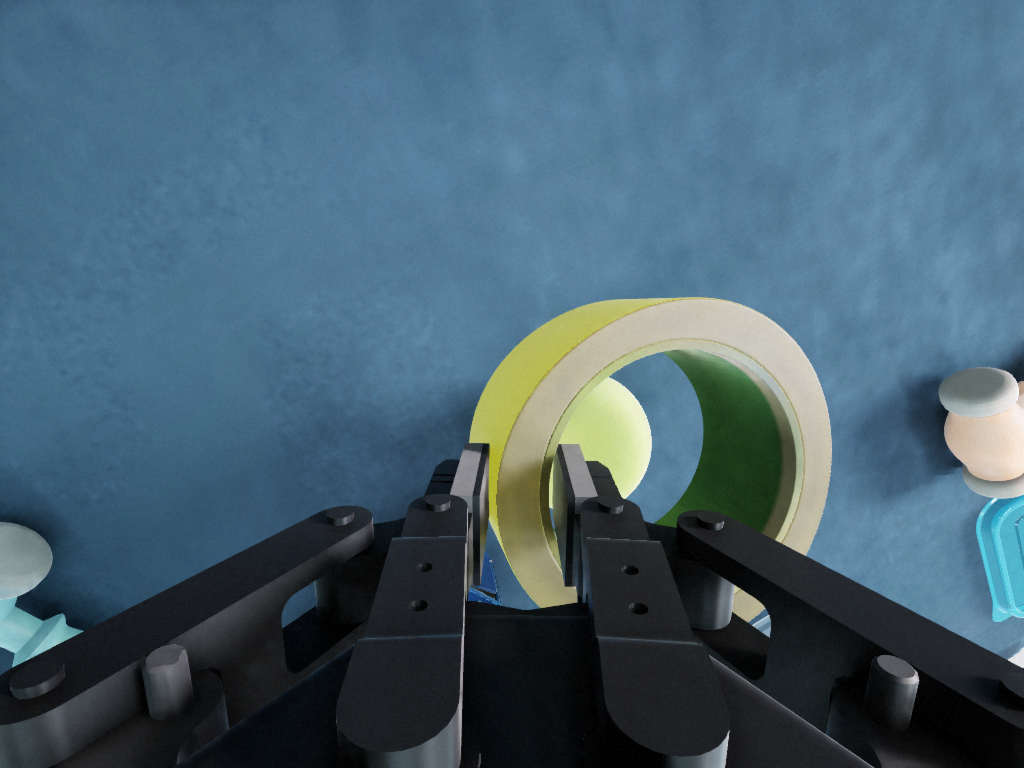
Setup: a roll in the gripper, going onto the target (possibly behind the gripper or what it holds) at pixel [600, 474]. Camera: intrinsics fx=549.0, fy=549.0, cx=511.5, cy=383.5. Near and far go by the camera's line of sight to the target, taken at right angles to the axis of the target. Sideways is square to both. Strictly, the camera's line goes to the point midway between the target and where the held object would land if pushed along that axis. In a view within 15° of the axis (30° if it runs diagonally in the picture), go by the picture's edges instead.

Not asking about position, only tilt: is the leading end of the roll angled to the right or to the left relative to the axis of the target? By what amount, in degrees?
8° left
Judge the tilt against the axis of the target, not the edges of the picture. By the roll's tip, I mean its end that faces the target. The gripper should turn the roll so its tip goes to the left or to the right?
So the tip goes to the right.
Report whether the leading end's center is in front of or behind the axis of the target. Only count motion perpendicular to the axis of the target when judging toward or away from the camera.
In front
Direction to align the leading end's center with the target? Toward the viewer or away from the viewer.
Away
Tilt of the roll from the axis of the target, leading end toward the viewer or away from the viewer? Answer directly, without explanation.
Away
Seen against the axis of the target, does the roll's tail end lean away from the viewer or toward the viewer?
Toward
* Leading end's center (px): (610, 440)
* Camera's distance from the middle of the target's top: 22.8 cm
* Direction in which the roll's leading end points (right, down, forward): [-0.22, -0.14, 0.97]
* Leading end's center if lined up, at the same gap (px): (612, 491)
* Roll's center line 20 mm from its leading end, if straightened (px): (630, 465)
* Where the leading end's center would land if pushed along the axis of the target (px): (597, 425)
